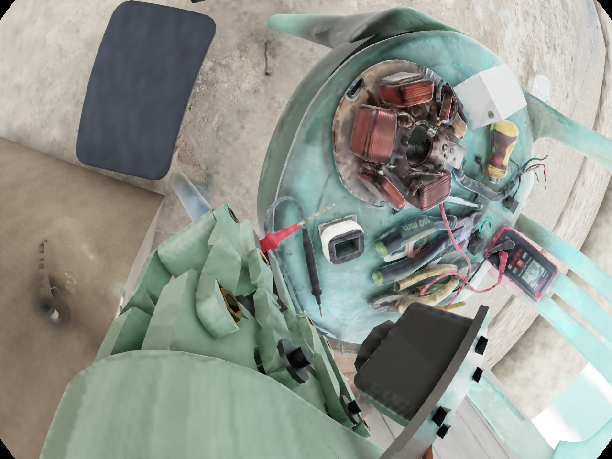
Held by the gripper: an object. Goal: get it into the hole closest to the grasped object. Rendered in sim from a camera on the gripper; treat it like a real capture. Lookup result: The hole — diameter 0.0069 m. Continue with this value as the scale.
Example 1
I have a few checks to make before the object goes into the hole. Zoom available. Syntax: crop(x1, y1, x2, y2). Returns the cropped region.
crop(280, 10, 590, 320)
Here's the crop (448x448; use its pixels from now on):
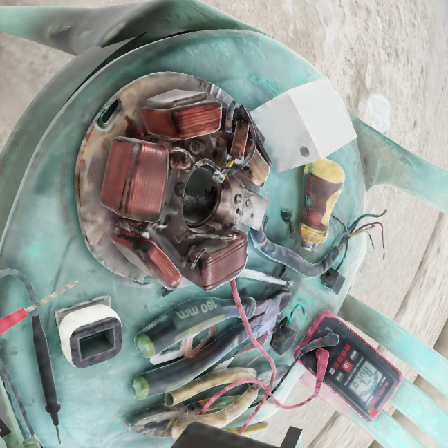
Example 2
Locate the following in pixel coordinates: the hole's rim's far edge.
[301, 153]
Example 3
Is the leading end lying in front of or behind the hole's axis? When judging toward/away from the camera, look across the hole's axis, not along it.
In front
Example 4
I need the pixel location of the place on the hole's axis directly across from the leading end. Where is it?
[78, 284]
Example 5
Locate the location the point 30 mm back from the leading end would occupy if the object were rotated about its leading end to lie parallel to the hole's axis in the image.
[12, 319]
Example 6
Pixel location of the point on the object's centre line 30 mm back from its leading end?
[12, 319]
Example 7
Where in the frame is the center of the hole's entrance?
[304, 151]
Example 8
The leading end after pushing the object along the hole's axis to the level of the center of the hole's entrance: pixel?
[310, 146]
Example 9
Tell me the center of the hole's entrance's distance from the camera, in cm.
23.1 cm
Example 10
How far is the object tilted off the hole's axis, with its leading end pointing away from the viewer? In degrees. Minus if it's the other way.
-1
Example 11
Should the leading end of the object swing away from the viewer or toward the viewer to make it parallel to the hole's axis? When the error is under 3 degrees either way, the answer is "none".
none
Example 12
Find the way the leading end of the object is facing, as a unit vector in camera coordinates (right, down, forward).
[0.86, -0.51, 0.00]
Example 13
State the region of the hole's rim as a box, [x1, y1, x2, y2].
[299, 146, 309, 157]
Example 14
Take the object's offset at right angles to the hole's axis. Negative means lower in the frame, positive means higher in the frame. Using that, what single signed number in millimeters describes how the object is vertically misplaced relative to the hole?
+1.1 mm
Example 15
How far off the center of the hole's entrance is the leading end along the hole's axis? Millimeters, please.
152.7 mm
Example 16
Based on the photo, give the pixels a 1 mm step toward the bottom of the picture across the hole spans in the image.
1.8
